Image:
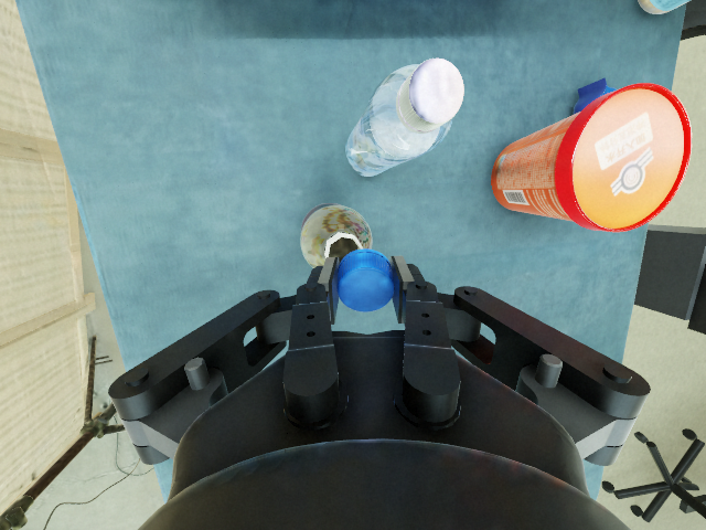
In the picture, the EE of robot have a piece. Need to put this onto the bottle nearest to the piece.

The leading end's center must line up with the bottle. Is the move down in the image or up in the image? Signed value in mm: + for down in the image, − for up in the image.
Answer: -7
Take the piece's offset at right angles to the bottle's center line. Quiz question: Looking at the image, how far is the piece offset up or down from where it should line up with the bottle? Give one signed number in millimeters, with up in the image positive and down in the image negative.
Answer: -7 mm
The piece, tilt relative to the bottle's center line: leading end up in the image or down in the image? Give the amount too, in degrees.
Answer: Up, 19 deg
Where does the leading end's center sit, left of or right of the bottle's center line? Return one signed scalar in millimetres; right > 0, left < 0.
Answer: +8
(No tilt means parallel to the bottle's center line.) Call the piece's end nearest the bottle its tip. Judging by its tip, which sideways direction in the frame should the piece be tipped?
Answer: Left
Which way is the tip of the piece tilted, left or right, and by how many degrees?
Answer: Right, 9 degrees
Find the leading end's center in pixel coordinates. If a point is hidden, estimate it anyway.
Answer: (364, 272)
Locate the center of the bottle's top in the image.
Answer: (345, 254)
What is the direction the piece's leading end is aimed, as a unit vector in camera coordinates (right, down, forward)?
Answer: [0.01, -0.53, 0.85]
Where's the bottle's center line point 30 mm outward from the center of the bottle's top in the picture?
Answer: (352, 264)
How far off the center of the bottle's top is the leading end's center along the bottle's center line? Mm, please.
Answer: Can't tell exactly when looking along the axis: probably 16 to 34 mm. A look from the side would help.
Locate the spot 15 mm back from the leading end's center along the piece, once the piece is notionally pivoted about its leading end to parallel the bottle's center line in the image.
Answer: (370, 279)
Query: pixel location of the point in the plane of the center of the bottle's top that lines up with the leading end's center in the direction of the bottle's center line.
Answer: (357, 263)
